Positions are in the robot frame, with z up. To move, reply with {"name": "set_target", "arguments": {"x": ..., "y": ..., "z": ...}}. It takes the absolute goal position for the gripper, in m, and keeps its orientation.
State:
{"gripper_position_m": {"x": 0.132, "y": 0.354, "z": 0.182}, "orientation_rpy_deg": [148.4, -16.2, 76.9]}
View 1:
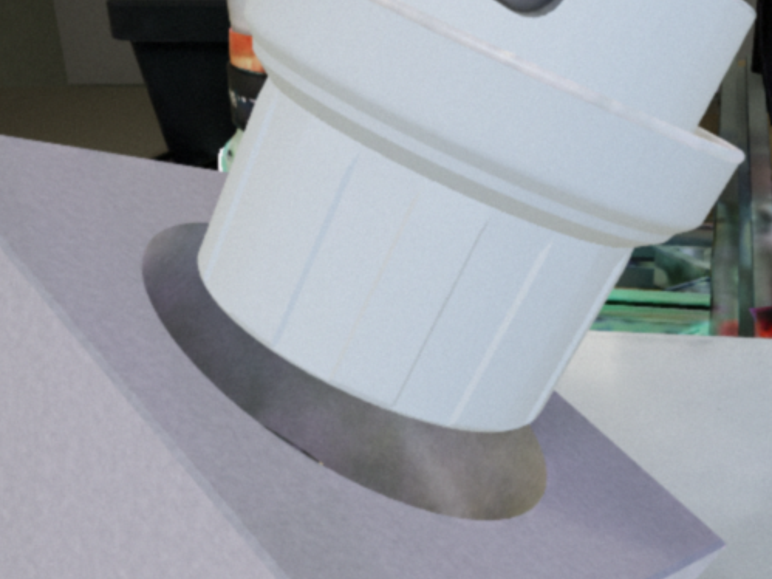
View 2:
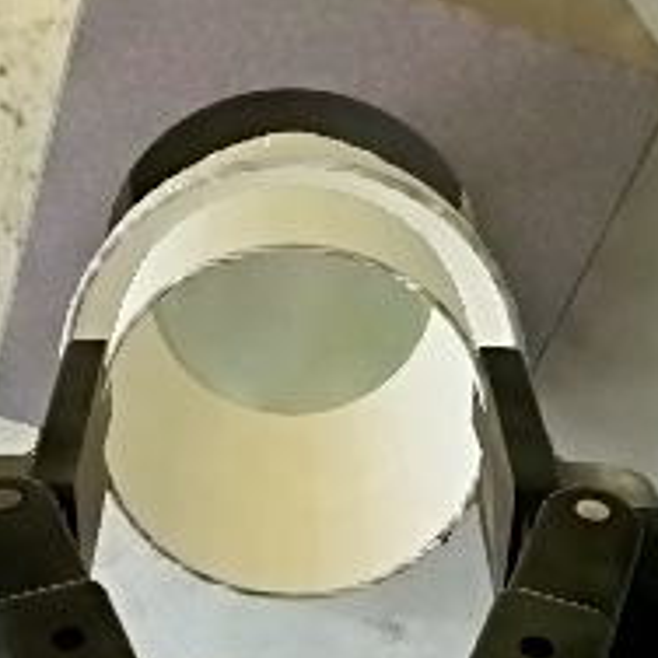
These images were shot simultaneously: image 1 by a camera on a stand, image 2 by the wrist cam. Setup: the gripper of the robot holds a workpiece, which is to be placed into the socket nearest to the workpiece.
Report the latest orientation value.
[148.4, -16.2, 76.9]
